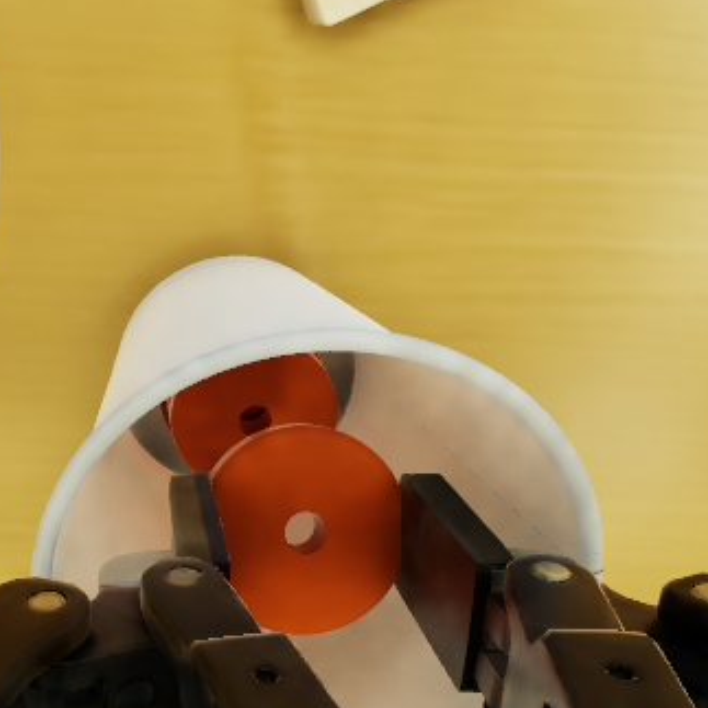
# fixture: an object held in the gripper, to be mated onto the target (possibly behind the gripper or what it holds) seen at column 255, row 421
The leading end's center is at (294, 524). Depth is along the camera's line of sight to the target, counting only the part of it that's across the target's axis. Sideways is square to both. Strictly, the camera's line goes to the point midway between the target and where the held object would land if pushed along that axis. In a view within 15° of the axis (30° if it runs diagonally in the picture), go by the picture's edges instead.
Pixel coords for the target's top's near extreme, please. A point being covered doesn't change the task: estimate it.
(228, 347)

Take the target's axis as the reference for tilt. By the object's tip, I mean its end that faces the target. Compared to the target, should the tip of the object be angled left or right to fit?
Right.

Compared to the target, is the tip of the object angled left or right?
Left.

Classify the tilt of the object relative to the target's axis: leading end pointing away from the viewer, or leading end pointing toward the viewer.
away

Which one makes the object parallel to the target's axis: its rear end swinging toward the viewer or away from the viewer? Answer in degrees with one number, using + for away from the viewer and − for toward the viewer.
19

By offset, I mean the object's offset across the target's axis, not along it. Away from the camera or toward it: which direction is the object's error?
Away from the camera.

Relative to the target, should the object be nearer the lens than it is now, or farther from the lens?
Nearer

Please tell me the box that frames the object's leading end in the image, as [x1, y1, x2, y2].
[194, 424, 393, 624]

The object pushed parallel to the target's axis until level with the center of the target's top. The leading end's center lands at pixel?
(261, 435)

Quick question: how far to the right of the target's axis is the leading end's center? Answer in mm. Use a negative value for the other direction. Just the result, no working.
0.1
